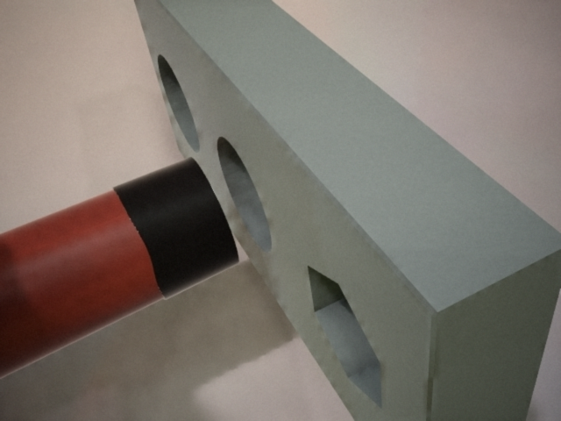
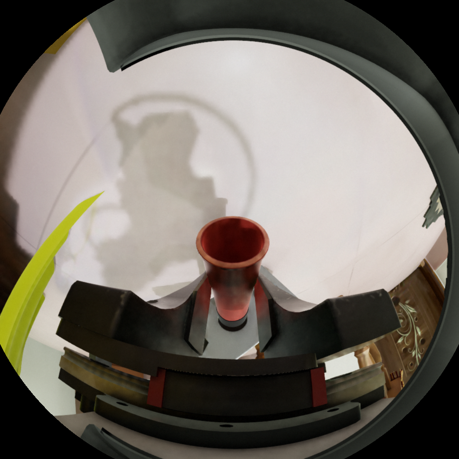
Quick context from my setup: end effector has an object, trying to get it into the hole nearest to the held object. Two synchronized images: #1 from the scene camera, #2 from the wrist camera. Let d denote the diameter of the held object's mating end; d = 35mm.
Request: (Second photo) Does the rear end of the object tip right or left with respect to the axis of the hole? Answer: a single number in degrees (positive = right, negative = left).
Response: -1
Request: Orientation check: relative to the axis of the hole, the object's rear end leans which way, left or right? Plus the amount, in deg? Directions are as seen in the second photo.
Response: 1° left
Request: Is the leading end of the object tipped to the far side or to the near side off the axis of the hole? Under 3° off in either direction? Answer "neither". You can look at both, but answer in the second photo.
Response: neither
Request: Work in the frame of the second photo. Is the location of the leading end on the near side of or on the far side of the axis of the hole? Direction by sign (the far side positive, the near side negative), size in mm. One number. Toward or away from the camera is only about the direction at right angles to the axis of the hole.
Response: +1.7
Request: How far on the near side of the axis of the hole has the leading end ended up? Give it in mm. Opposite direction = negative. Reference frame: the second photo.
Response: -1.7
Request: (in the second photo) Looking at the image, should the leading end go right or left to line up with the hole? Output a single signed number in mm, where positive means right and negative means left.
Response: +0.6
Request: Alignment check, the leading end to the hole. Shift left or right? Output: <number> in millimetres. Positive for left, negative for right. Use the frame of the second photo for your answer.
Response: -0.6
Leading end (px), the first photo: (214, 210)
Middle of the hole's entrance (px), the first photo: (243, 195)
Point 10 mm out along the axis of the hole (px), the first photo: (212, 208)
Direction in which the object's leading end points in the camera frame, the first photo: [0.89, -0.40, 0.23]
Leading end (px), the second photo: (232, 313)
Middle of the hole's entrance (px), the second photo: (232, 317)
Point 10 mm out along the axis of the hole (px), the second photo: (232, 315)
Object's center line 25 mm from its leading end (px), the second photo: (232, 305)
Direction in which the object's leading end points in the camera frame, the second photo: [0.01, 0.75, 0.66]
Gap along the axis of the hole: 9.6 mm
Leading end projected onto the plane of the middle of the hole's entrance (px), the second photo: (232, 316)
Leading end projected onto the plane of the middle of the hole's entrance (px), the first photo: (243, 198)
